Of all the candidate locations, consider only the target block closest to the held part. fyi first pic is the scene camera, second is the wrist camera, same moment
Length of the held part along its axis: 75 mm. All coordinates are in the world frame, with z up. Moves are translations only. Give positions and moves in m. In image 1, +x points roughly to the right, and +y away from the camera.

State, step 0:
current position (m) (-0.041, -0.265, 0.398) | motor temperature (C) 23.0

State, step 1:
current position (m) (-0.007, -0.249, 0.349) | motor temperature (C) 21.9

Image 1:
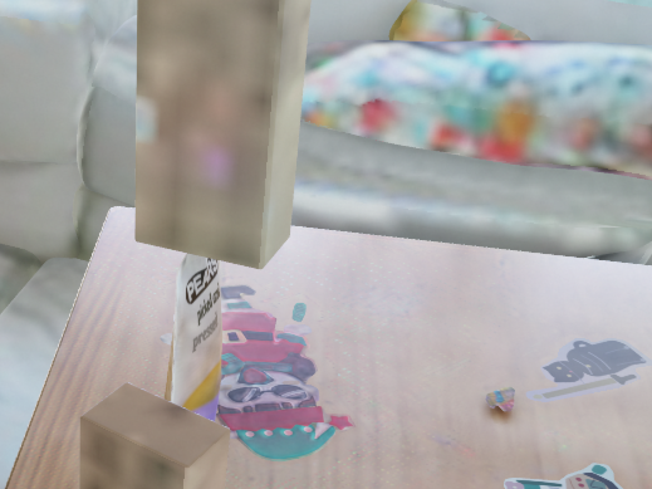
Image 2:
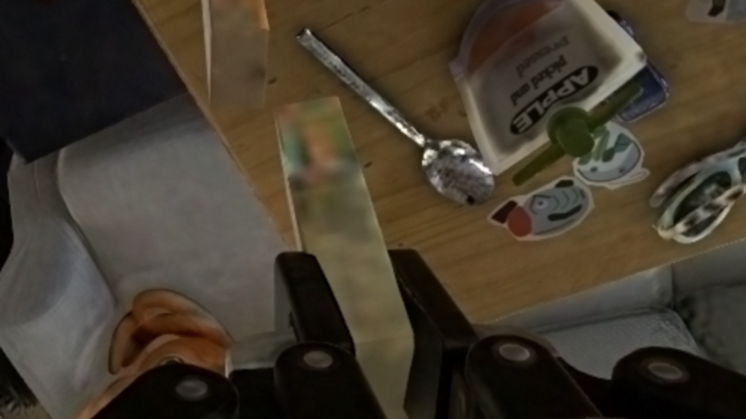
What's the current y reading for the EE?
-0.249

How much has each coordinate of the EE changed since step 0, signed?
(0.034, 0.016, -0.049)

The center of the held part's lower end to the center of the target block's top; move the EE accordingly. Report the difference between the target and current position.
(-0.009, -0.012, -0.033)
